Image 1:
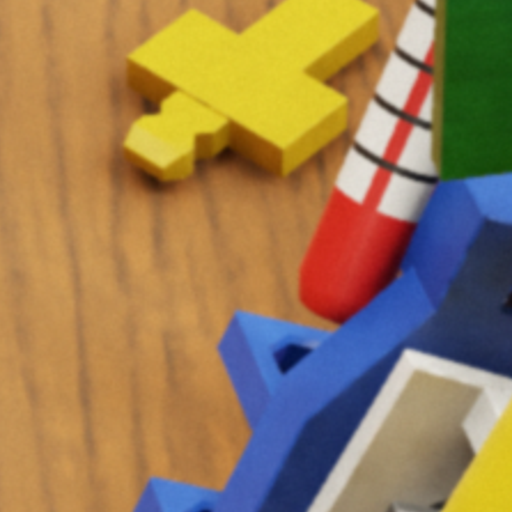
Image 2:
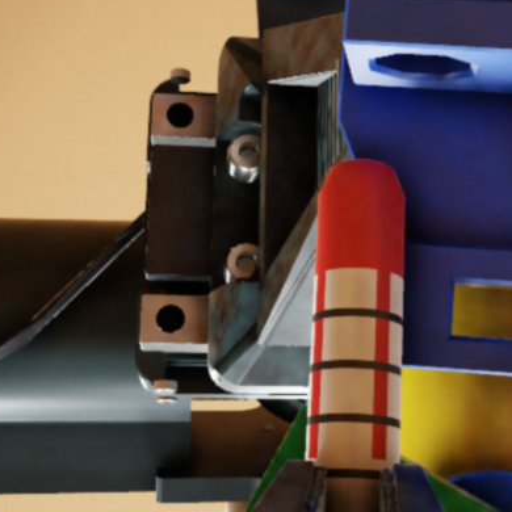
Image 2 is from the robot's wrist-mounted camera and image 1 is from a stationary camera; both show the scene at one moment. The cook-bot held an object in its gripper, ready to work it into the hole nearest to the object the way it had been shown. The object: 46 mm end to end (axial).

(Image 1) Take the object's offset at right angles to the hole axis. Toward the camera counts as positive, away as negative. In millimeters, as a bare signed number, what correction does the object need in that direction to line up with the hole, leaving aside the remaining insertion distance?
-7.9
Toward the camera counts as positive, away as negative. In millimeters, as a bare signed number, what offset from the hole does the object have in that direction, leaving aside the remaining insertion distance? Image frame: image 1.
7.9
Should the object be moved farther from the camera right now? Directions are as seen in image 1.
Yes
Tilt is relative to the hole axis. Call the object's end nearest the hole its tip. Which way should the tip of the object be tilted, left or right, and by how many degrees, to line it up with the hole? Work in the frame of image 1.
Left, 5 degrees
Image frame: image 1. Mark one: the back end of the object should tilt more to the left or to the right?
right
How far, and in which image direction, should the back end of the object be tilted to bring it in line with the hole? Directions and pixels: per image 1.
5° to the right
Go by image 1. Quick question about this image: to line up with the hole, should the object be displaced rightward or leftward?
It should be displaced rightward.
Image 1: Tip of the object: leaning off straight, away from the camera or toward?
Toward
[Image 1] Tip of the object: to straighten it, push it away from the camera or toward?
Away
